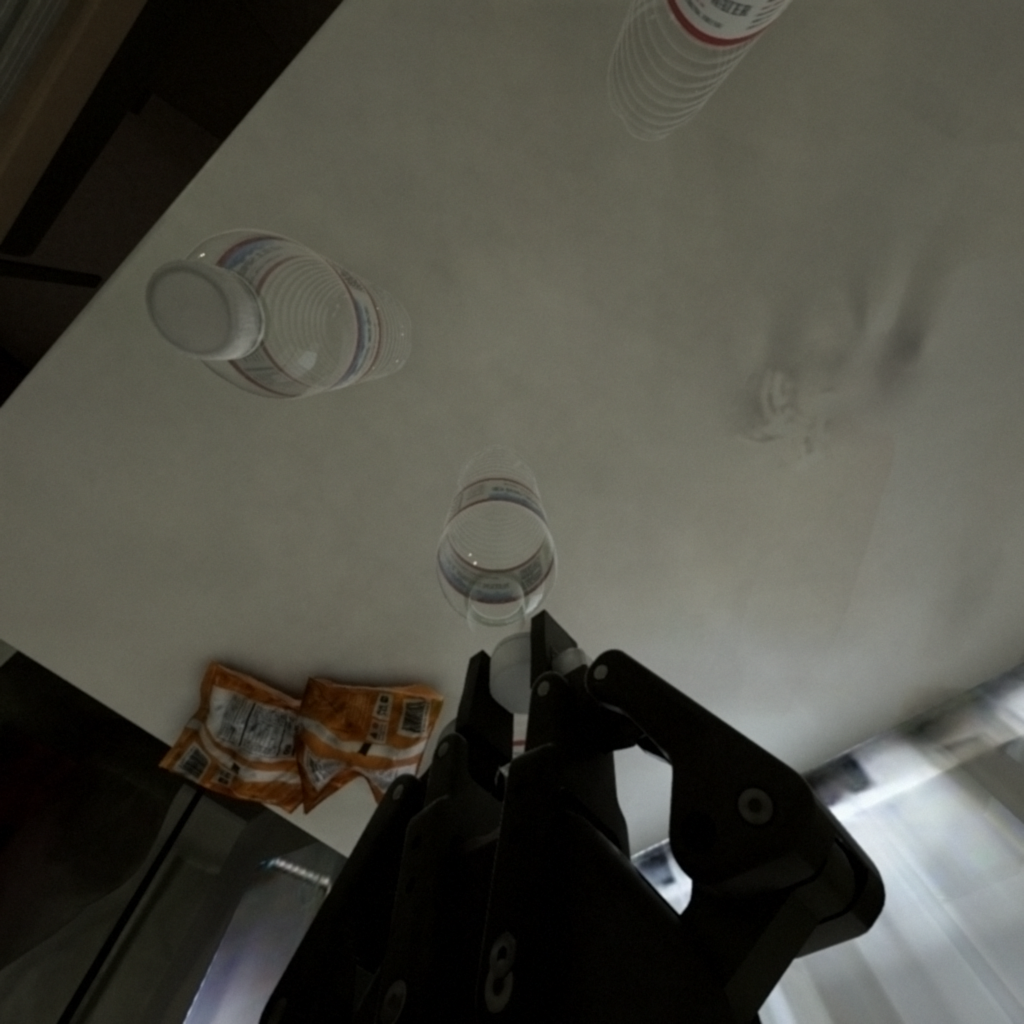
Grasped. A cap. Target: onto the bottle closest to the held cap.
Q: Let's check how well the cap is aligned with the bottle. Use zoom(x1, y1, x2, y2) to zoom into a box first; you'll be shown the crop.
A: zoom(420, 500, 640, 720)
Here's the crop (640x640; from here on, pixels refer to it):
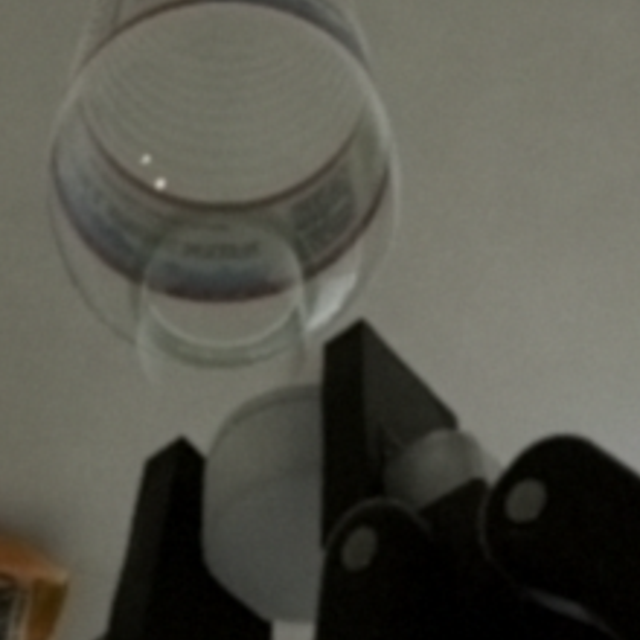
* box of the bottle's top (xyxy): [127, 205, 318, 370]
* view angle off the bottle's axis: 33°
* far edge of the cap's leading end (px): [310, 544]
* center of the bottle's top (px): [223, 290]
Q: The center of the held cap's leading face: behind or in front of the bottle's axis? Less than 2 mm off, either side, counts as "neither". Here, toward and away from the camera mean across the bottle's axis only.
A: behind
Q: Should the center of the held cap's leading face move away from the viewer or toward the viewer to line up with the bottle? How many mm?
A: 12 mm toward
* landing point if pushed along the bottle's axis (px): [297, 353]
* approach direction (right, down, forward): [-0.03, -0.36, 0.93]
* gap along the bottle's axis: 26 mm
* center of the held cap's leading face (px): [308, 466]
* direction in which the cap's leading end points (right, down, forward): [0.01, -0.39, 0.92]
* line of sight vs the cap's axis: 43°
